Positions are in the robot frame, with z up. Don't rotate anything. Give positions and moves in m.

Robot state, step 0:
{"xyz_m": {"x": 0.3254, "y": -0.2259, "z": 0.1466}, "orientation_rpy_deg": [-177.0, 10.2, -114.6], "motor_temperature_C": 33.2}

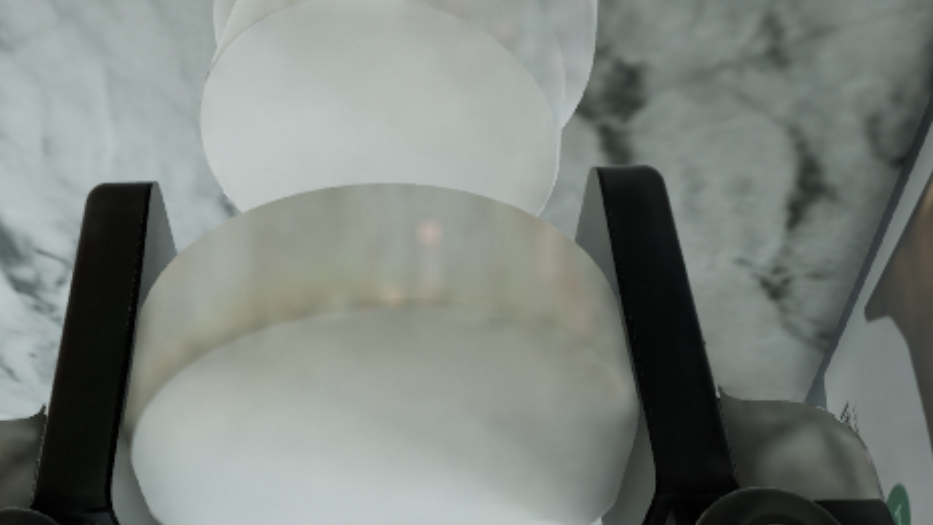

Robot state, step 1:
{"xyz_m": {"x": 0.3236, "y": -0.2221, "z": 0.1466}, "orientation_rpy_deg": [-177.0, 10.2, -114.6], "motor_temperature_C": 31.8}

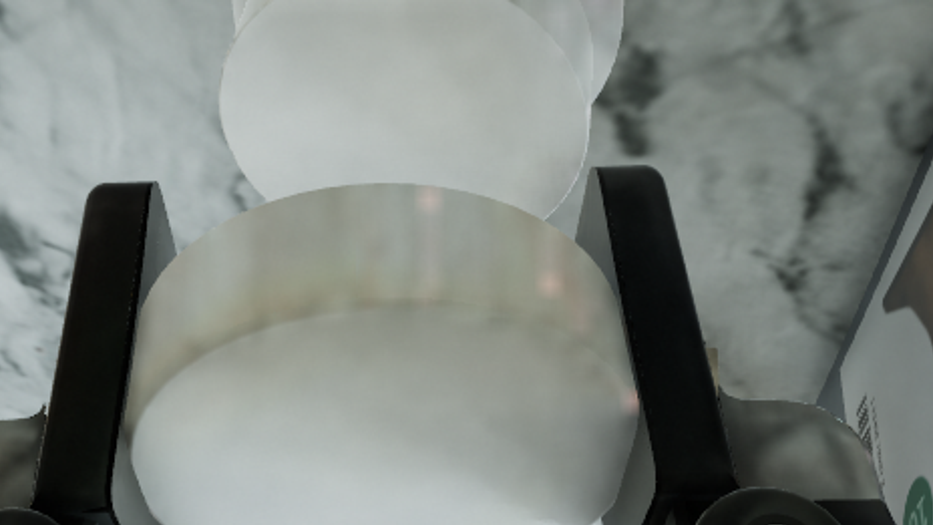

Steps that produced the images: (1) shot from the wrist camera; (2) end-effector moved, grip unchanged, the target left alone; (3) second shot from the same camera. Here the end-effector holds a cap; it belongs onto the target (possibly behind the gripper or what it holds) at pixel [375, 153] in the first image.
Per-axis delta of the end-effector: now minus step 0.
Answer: {"x": -0.0018, "y": 0.0038, "z": 0.0000}

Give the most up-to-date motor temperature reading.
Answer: 31.8 C

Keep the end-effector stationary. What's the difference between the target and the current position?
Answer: {"x": 0.0000, "y": 0.0000, "z": 0.0000}
